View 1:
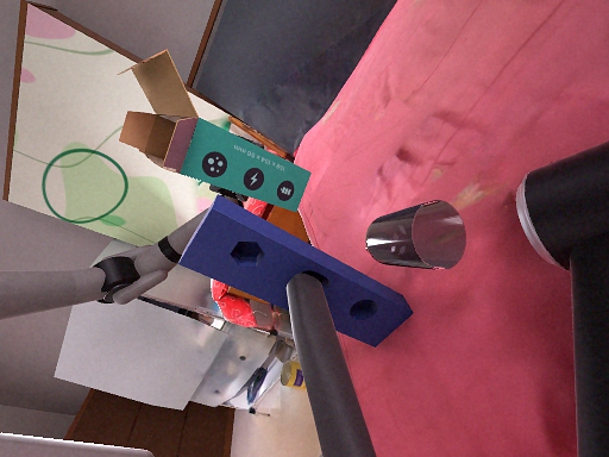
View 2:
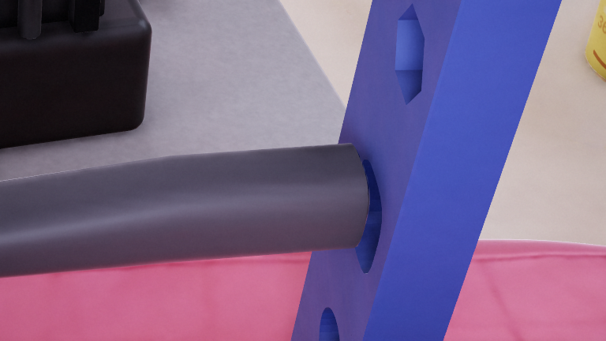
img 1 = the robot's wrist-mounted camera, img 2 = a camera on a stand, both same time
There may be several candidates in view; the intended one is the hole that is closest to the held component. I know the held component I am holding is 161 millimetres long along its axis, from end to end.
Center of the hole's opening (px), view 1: x=311, y=284
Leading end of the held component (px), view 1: x=303, y=286
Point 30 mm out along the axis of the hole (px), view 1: x=317, y=315
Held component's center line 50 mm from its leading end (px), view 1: x=315, y=340
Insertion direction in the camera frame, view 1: [-0.11, -0.50, 0.86]
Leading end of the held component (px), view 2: x=354, y=195
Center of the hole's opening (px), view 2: x=365, y=216
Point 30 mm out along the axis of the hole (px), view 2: x=247, y=220
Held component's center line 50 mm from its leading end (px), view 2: x=154, y=209
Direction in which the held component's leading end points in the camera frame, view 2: [0.96, -0.06, 0.29]
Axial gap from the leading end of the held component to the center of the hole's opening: 3.6 mm
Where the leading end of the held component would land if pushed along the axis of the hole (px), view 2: x=369, y=195
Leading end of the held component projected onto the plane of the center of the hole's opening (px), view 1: x=303, y=282
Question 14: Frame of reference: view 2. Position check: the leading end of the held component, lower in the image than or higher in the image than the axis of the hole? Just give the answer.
Higher
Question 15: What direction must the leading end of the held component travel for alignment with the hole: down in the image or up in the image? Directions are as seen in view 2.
Down
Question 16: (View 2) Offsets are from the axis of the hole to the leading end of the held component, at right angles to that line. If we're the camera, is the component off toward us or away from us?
toward us
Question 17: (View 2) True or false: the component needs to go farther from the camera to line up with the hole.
True
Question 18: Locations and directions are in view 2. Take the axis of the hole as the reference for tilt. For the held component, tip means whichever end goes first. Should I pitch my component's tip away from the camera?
No.
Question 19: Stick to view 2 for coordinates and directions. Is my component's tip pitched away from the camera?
Yes.
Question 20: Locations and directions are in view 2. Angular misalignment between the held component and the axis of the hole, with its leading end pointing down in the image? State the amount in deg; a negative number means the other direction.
-2
